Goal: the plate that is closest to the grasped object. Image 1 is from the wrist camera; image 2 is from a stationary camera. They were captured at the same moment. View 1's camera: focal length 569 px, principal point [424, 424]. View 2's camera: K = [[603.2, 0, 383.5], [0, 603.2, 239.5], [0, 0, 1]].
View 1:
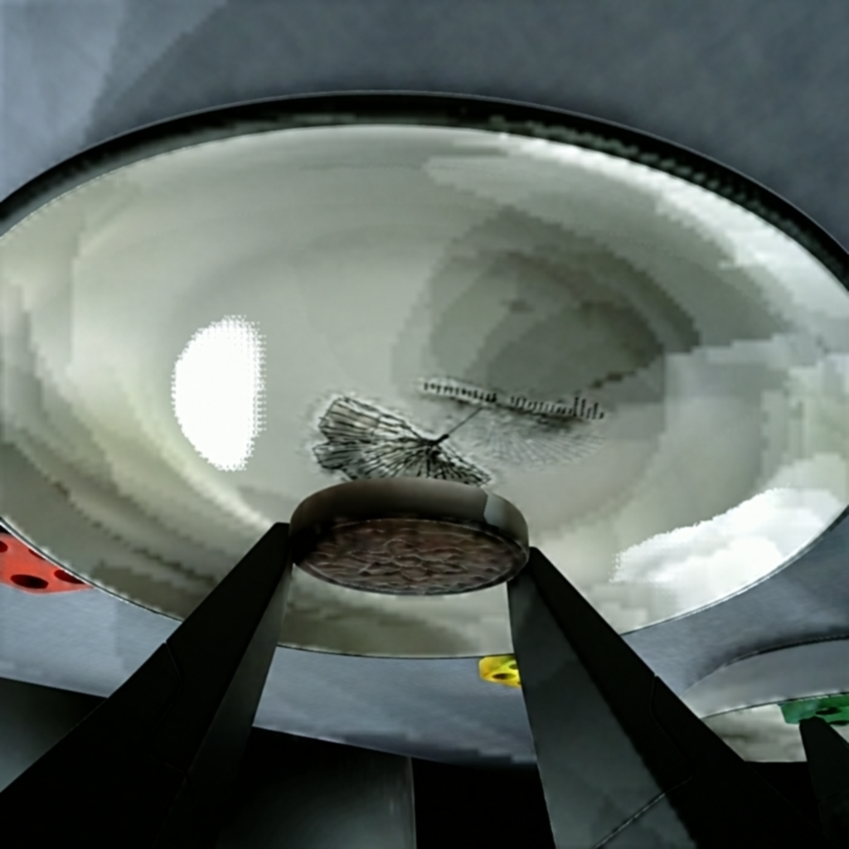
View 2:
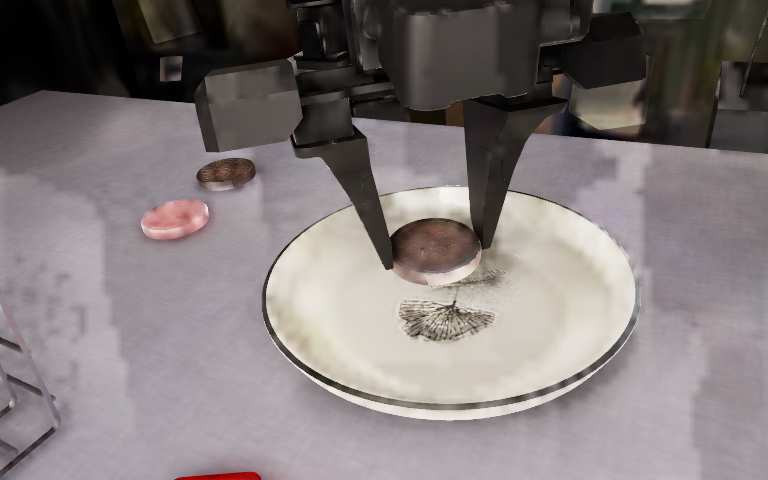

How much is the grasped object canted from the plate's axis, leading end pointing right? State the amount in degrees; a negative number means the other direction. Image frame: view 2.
-1
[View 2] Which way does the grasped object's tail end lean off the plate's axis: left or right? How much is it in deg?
Right, 1°
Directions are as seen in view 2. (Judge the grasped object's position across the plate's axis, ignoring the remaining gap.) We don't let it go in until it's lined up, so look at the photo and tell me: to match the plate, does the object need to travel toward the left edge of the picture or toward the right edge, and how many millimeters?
Toward the right edge, 4 mm
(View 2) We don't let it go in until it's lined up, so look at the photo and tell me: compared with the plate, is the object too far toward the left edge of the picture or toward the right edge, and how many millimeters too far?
Toward the left edge, 4 mm
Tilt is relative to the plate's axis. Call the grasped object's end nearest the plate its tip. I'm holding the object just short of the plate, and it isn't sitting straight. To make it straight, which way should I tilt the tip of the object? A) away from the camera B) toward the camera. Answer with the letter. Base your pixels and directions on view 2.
B
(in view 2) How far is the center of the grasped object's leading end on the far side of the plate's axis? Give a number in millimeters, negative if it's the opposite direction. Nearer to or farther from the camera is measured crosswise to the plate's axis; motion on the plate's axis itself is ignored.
8
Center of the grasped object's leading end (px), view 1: [409, 526]
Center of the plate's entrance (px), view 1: [412, 535]
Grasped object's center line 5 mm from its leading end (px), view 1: [408, 550]
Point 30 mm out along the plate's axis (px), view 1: [409, 682]
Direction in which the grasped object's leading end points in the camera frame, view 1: [0.03, -0.84, 0.55]
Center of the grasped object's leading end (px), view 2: [433, 255]
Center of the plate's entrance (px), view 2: [443, 269]
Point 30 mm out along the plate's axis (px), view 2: [440, 216]
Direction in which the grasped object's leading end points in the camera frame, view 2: [0.07, 0.79, 0.61]
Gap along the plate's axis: 3 mm
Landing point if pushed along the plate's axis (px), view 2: [433, 260]
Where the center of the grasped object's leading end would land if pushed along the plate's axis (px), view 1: [409, 514]
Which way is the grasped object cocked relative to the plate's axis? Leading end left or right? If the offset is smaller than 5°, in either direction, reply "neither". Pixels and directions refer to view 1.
neither
